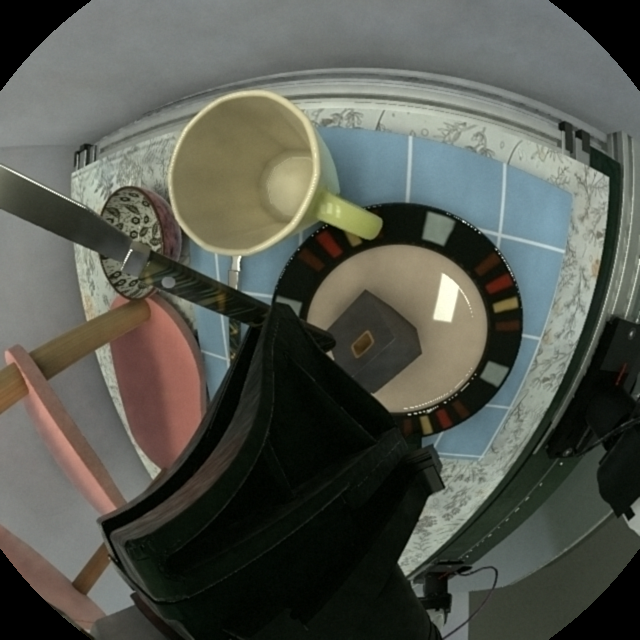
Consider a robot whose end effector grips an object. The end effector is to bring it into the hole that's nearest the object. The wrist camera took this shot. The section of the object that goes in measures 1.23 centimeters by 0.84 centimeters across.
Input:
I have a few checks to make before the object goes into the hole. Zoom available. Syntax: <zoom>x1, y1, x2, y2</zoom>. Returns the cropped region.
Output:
<zoom>310, 310, 410, 410</zoom>
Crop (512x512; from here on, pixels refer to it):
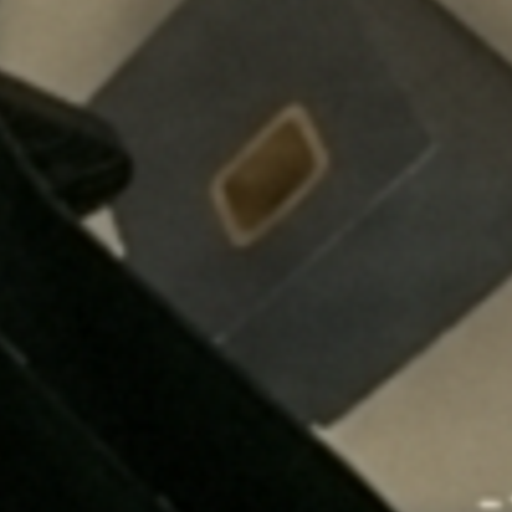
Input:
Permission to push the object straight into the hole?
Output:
No. Tilt the object's rear end 12 degrees further from the camera, pivoting on its leading end. Move the object 0.85 cm toward the top of the picture and 0.27 cm nearer to the camera. Then push it straight in.
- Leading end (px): (106, 178)
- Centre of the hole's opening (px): (268, 176)
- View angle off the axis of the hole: 46 degrees
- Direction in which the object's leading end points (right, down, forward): [0.62, 0.31, 0.72]
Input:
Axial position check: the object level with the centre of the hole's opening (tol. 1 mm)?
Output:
No
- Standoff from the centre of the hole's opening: 2.23 cm
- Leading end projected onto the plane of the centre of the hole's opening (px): (229, 229)
